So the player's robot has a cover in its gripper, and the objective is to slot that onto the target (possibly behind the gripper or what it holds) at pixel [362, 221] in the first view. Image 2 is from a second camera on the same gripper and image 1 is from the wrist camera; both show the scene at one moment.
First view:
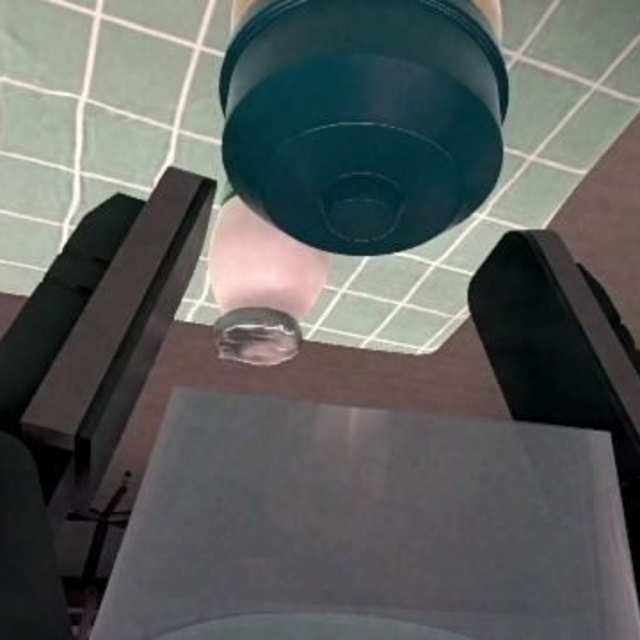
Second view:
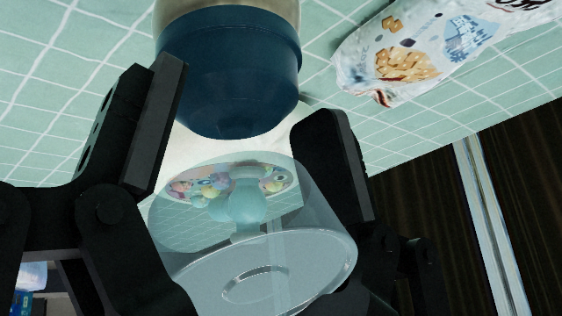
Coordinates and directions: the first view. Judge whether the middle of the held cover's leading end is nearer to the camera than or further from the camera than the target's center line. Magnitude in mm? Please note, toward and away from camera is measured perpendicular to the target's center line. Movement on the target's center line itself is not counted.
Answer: further, 2.5 mm

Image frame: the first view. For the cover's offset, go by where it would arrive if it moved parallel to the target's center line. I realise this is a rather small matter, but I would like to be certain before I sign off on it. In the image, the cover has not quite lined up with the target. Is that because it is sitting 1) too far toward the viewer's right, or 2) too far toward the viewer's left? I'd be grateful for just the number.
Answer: 1

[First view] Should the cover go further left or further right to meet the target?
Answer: left

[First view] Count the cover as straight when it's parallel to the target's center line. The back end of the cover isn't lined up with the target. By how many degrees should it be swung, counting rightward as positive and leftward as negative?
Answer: +5.6°

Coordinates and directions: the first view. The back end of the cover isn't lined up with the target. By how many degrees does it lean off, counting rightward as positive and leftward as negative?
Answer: -5.6°

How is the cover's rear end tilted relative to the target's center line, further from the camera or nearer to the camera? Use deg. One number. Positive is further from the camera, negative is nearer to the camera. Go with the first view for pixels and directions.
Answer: 21.2

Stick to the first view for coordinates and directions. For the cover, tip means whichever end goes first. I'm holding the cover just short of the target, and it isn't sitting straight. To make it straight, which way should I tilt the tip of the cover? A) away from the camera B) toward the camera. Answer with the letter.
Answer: A

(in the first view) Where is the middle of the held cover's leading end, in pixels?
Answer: [388, 409]

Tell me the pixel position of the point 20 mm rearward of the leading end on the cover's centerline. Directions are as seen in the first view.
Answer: [370, 626]

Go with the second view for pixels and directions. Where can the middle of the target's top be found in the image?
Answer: [235, 133]

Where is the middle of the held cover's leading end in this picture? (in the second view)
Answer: [233, 208]

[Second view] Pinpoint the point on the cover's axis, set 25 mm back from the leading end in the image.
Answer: [257, 286]

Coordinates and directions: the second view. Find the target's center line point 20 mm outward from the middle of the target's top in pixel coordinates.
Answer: [240, 194]

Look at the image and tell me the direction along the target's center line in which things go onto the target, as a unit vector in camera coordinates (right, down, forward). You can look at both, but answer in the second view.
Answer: [-0.11, -0.93, 0.36]

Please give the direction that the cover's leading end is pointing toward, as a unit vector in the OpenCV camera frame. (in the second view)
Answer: [-0.31, -0.73, 0.61]

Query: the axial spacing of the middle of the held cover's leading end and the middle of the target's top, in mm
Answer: 24.7 mm

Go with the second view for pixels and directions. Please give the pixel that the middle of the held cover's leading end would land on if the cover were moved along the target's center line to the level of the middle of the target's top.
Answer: [227, 130]

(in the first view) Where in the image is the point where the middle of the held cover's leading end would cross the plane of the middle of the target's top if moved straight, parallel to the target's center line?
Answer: [385, 232]

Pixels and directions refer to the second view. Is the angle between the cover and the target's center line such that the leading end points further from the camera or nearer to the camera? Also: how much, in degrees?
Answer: further, 19.2 degrees
